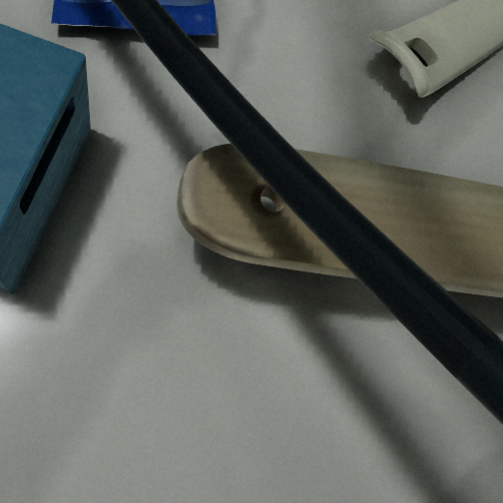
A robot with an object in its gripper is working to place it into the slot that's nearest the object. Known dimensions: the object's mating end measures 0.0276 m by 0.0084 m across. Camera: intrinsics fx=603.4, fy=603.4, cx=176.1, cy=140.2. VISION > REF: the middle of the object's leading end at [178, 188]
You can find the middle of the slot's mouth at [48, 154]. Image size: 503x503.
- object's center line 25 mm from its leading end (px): [284, 207]
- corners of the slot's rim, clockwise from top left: [73, 93], [75, 111], [24, 217], [18, 204]
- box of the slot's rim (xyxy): [18, 93, 75, 217]
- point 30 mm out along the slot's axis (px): [172, 200]
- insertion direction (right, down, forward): [-0.94, -0.35, 0.04]
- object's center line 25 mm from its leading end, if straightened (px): [281, 227]
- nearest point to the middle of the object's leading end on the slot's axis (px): [173, 201]
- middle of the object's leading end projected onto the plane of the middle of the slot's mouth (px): [55, 143]
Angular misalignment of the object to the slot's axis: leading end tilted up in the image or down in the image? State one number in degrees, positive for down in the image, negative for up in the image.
+10
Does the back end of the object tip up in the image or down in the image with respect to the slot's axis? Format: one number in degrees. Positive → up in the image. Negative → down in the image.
+10
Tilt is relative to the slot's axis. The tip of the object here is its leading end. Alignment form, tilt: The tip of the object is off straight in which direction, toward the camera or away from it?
The tip is off straight by 5° toward the camera.
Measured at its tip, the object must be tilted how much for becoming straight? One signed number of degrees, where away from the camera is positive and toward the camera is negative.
+5°
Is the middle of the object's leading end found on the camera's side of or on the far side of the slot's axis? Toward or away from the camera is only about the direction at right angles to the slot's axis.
far side
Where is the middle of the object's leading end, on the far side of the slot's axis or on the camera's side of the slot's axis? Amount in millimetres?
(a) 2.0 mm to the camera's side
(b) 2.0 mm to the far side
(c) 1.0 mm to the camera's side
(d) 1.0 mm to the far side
b
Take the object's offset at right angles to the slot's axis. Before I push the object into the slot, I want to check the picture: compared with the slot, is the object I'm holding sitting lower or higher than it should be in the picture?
higher
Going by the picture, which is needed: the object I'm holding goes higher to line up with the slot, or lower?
lower
